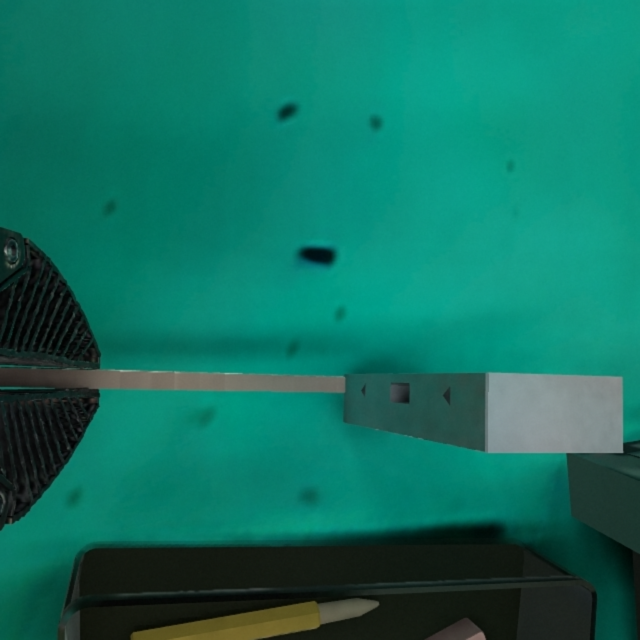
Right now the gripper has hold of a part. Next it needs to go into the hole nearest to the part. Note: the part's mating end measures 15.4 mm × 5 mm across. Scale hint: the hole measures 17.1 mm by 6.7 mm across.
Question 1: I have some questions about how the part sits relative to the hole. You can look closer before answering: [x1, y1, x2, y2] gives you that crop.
[160, 250, 510, 600]
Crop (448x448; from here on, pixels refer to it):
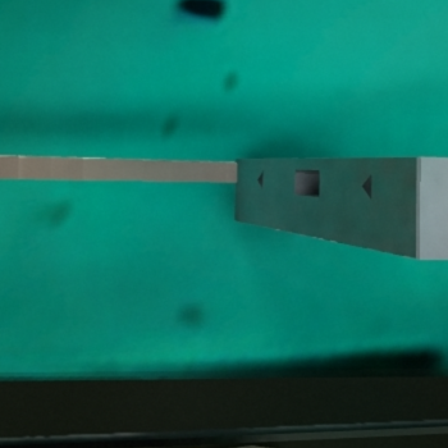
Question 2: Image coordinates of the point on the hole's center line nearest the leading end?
(221, 180)
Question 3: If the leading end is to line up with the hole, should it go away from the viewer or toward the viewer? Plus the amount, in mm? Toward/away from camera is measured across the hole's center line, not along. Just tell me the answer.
away, 3 mm
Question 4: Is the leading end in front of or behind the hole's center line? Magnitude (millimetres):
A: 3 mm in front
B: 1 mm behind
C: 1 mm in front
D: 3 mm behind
A
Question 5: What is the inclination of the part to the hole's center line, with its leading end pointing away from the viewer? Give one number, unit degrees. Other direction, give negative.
13.1
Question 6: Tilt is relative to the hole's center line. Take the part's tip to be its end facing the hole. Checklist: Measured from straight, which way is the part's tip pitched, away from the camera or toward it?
The tip is pitched 13.1° away from the camera.
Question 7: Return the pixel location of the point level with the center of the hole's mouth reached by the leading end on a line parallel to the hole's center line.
(310, 174)
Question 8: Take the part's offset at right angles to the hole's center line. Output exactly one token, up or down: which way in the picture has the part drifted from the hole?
up
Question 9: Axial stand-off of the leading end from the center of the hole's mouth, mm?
23 mm
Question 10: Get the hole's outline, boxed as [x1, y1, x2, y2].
[294, 169, 319, 197]
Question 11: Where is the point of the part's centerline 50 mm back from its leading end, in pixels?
(29, 167)
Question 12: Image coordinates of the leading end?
(224, 171)
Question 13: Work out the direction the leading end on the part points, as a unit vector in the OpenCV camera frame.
[0.88, 0.06, 0.47]
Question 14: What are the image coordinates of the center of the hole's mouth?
(306, 182)
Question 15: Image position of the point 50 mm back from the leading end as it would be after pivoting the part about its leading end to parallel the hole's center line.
(20, 166)
